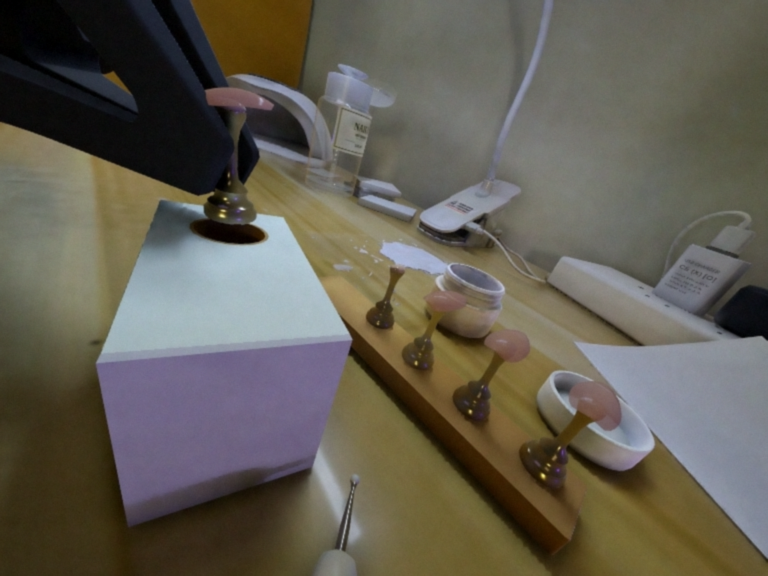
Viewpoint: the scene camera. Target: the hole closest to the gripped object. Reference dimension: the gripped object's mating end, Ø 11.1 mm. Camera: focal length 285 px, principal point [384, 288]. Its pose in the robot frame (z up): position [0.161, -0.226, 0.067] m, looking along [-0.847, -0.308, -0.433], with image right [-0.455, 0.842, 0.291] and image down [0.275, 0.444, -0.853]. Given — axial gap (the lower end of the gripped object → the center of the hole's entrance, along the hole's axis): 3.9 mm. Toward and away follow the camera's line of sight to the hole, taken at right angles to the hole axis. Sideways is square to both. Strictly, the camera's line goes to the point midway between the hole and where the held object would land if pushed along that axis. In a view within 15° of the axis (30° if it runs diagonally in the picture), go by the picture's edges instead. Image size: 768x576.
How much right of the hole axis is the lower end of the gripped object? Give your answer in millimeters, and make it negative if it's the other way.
-0.3

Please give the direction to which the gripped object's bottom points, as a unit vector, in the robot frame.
[-0.06, 0.00, -1.00]

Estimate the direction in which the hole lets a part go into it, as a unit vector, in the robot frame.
[0.00, 0.00, -1.00]

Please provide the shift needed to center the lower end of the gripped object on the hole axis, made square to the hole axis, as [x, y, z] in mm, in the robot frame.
[-0.4, 0.0, 0.0]

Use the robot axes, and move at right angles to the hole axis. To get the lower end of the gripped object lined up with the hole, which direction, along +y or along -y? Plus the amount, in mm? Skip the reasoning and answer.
0.0 mm

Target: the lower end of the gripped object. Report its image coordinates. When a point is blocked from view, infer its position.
[230, 215]

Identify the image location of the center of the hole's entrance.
[231, 230]

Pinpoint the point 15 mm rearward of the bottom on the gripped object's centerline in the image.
[231, 149]

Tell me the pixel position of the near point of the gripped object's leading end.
[230, 224]

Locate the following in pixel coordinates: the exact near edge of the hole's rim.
[230, 243]

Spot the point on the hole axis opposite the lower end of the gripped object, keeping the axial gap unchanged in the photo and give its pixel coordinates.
[232, 215]

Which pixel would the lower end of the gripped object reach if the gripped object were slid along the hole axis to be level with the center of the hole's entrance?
[230, 230]
